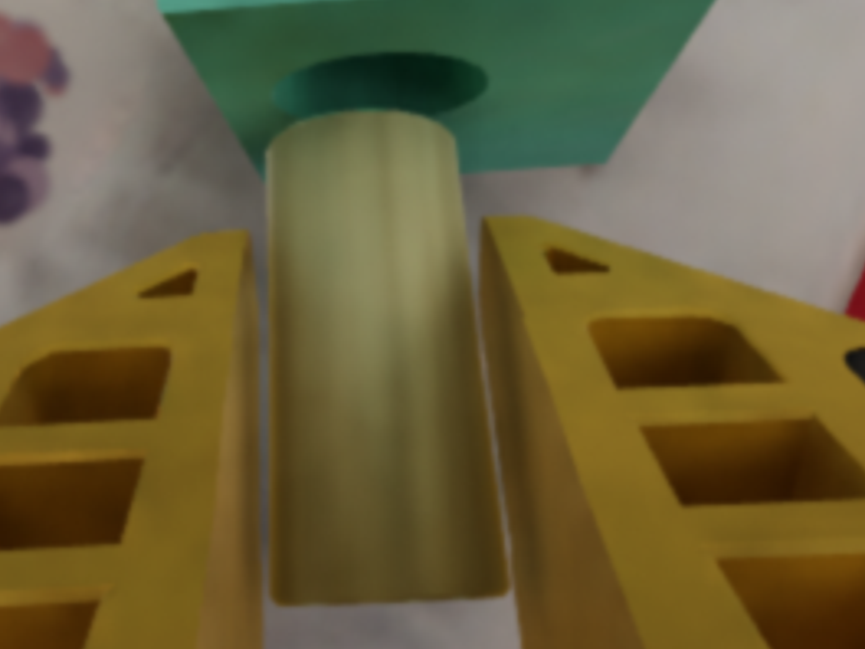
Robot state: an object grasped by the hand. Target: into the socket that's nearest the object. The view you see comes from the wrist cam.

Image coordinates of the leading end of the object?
[360, 145]

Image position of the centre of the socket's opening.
[379, 91]

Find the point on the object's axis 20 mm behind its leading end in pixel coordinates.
[374, 360]

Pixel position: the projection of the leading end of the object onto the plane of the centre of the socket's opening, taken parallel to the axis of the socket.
[359, 127]

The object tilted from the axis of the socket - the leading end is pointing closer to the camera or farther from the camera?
farther

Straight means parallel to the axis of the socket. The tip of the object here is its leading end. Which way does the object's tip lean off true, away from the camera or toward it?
Away

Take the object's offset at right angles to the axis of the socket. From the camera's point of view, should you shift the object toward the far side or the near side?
The near side

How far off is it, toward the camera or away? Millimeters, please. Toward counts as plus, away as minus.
-11 mm

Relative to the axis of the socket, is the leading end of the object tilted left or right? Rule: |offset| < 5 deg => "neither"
neither

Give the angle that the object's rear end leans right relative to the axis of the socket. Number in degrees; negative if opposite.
0

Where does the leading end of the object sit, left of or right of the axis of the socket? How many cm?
0.2 cm left

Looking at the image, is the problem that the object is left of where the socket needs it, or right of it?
It's left of it.
